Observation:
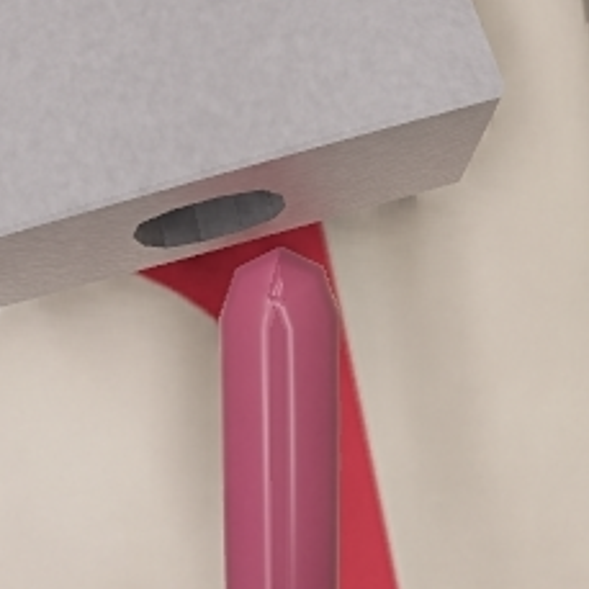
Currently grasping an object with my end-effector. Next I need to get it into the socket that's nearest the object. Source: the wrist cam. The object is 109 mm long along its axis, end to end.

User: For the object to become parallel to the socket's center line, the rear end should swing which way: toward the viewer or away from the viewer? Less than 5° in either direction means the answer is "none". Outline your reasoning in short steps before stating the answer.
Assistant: If it were straight, the object would be seen about 78° from end-on
It's seen about 91° from end-on
Its rear end leans 91 - 78 = 13° away from the viewer, so its leading end points toward the viewer
So: toward

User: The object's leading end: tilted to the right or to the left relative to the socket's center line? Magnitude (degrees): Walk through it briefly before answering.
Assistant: Leading end at (279,247)
20 mm back along its center line: (282,480)
If it were straight, that would be at (342,482)
The difference has a component of 57.6 px to the left
At about 12.09 px/mm, that's 57.6 / 12.09 = 4.8 mm
Its rear end leans asin(4.8 / 20) = 14° that way, so its leading end points to the right
So: 14° right

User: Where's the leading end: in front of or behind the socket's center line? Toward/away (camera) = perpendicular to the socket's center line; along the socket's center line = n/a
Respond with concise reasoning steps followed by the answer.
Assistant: Leading end at (279,247), socket at (210,221)
Gap along the axis ≈ 6.8 mm
Pushed straight in, it lands at (259,171)
Its miss has a component of 35.7 px toward the viewer
Scale that way ≈ 2.93 px/mm
Offset = 35.7 / 2.93 = 12.2 mm
So: in front
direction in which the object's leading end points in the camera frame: [-0.01, -1.00, 0.04]
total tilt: 19°
